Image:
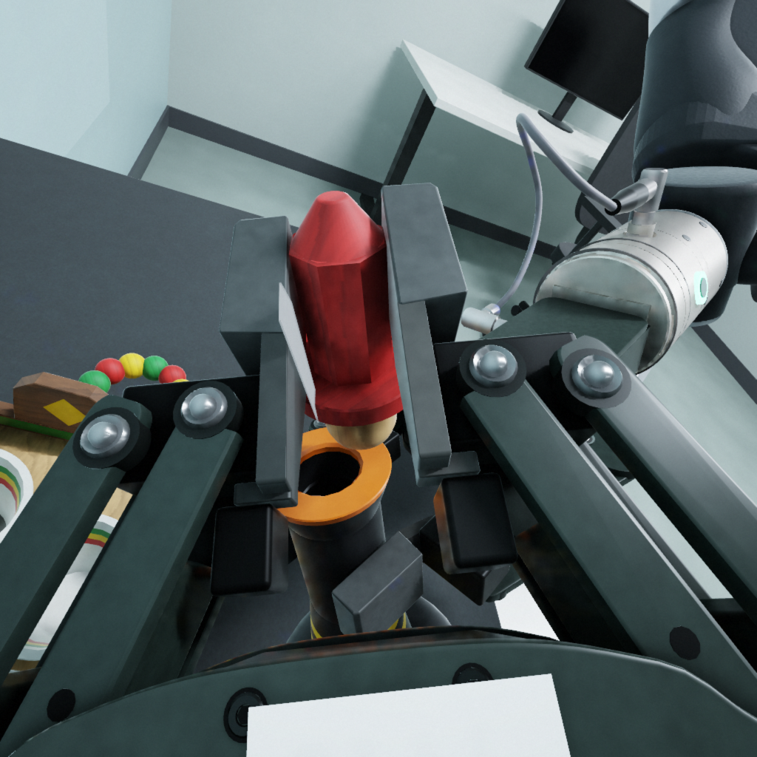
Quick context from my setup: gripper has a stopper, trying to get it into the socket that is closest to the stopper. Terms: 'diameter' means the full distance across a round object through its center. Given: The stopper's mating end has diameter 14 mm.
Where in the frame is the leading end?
x=362, y=425
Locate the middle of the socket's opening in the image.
x=325, y=467
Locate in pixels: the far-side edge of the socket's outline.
x=322, y=444
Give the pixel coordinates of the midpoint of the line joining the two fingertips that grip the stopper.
x=338, y=234
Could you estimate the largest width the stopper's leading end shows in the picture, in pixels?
67
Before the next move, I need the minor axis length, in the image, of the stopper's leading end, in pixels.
52
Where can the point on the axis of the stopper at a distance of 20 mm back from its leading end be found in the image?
x=352, y=349
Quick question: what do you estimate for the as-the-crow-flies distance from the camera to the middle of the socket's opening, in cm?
9.2 cm
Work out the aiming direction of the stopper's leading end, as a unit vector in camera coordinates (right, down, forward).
[0.06, 0.71, 0.70]
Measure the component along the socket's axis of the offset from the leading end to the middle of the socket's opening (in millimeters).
9
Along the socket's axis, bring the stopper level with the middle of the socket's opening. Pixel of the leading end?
x=366, y=458
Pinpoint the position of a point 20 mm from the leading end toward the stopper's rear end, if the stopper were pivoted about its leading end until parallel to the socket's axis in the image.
x=348, y=334
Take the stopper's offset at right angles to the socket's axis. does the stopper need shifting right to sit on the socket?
no
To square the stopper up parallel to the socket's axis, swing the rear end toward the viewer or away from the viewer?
away
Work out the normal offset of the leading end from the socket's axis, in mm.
9
